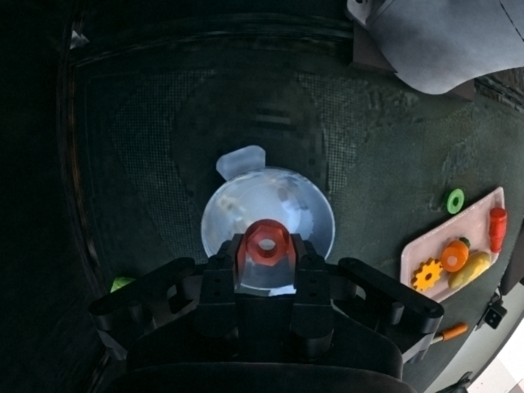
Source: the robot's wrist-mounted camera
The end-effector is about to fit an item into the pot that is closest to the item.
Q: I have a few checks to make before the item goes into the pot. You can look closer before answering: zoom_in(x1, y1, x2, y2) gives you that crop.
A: zoom_in(90, 20, 390, 320)
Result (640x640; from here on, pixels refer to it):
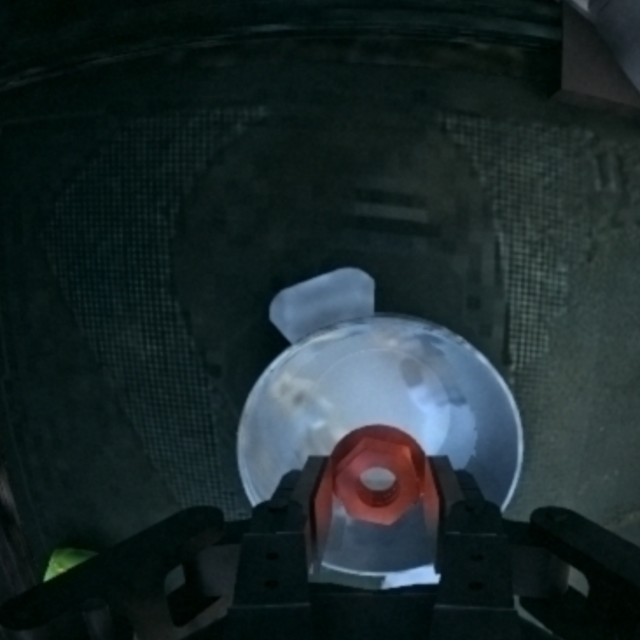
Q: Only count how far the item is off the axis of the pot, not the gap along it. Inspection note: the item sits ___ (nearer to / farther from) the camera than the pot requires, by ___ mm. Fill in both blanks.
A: Nearer to, 12 mm
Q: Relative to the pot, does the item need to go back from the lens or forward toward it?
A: Back from the lens, 12 mm.
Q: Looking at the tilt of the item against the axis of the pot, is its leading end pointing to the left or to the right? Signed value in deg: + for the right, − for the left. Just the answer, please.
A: 1.0
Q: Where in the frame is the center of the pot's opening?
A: [380, 462]
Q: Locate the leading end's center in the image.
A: [378, 472]
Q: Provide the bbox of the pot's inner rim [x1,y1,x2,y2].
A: [242, 323, 517, 572]
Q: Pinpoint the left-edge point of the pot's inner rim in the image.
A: [242, 464]
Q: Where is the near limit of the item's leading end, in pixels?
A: [376, 423]
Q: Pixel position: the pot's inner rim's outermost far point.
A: [383, 572]
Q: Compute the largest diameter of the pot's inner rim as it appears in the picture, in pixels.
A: 277 px
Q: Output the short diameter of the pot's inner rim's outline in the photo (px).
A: 248 px
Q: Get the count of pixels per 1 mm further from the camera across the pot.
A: 2.3
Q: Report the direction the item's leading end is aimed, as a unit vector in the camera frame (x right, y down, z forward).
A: [0.03, -0.18, 0.98]
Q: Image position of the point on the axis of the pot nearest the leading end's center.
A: [381, 503]
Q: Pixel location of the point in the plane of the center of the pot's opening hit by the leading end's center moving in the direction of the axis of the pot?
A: [377, 435]
